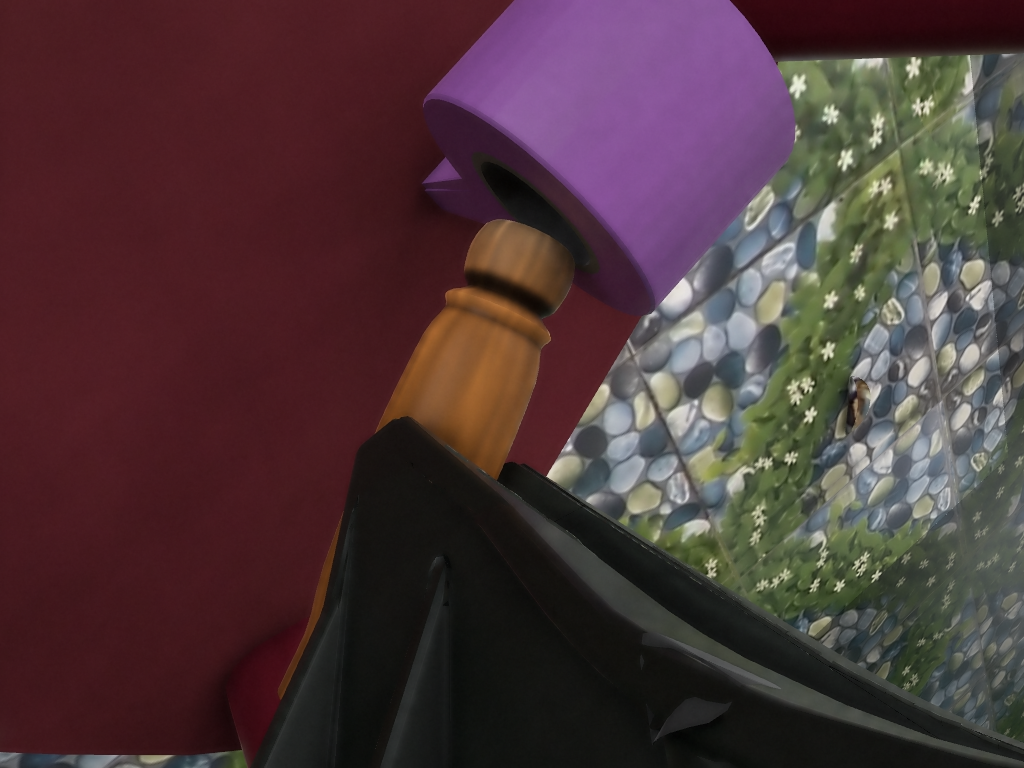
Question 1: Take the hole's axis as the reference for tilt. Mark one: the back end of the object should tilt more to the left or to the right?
left
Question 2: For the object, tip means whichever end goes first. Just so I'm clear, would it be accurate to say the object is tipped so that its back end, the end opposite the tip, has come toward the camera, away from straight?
Yes
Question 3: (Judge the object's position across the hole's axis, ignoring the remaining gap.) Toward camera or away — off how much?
4.7 mm away from the camera.
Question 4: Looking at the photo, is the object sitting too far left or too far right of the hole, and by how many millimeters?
Too far right, 2.4 mm
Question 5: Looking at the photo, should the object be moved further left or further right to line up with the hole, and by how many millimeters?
Further left, 2.4 mm
